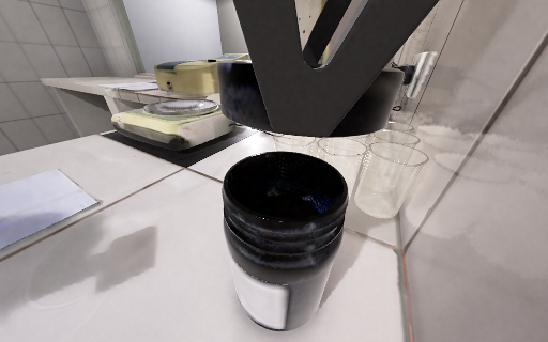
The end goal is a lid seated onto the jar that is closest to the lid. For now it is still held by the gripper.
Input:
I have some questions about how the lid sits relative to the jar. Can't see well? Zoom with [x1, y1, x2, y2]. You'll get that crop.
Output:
[150, 50, 400, 300]
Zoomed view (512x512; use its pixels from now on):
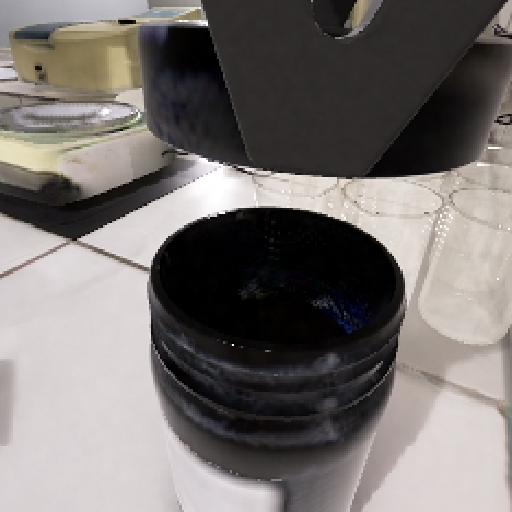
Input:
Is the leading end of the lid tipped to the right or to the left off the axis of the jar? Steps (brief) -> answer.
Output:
Leading end at (306, 124)
10 mm back along its center line: (313, 71)
If it were straight, that would be at (311, 71)
The difference has a component of 1.4 px to the right
At about 5.19 px/mm, that's 1.4 / 5.19 = 0.3 mm
Its tail end leans asin(0.3 / 10) = 2° that way, so its leading end points to the left
Answer: left
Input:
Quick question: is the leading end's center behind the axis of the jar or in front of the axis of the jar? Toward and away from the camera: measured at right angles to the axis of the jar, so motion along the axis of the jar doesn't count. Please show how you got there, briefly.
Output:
Leading end at (306, 124), jar at (275, 257)
Gap along the axis ≈ 28.4 mm
Pushed straight on, it lands at (296, 241)
Its miss has a component of 16.7 px away from the viewer
Scale that way ≈ 2.15 px/mm
Offset = 16.7 / 2.15 = 7.8 mm
Answer: behind
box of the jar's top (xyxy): [149, 205, 406, 352]
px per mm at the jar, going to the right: 4.3
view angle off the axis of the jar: 57 deg
